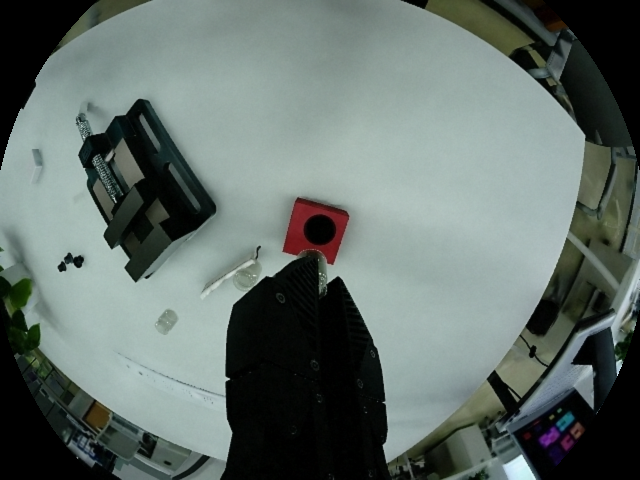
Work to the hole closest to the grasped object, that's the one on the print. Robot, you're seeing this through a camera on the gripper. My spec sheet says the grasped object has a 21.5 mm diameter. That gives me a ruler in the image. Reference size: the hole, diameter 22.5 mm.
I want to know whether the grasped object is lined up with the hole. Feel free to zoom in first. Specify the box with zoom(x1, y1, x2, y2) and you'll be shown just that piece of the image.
zoom(250, 190, 350, 290)
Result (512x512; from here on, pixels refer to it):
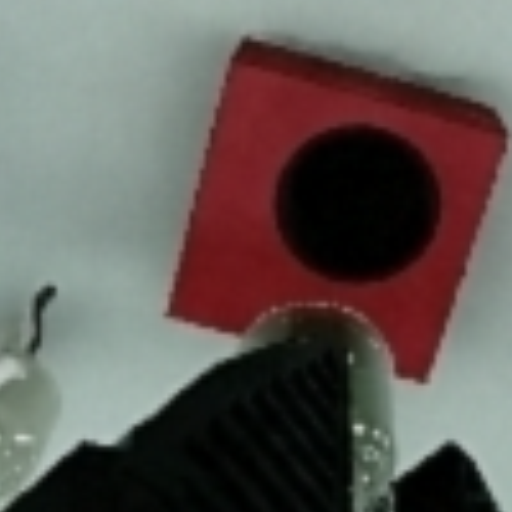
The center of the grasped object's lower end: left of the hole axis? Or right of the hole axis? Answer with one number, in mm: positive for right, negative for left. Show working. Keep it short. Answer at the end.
Leading end at (313, 365), hole at (357, 206)
Gap along the axis ≈ 28.9 mm
Pushed straight in, it lands at (317, 287)
Its miss has a component of 38.9 px left
Scale that way ≈ 6.4 px/mm
Offset = 38.9 / 6.4 = 6.1 mm
Answer: -6.1
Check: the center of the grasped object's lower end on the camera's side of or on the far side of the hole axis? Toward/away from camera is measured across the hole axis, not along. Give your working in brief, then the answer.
Leading end at (313, 365), hole at (357, 206)
Gap along the axis ≈ 28.9 mm
Pushed straight in, it lands at (317, 287)
Its miss has a component of 82.6 px away from the camera
Scale that way ≈ 6.04 px/mm
Offset = 82.6 / 6.04 = 13.7 mm
Answer: Far side
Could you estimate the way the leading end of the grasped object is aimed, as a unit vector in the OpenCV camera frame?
[-0.01, -0.55, 0.84]
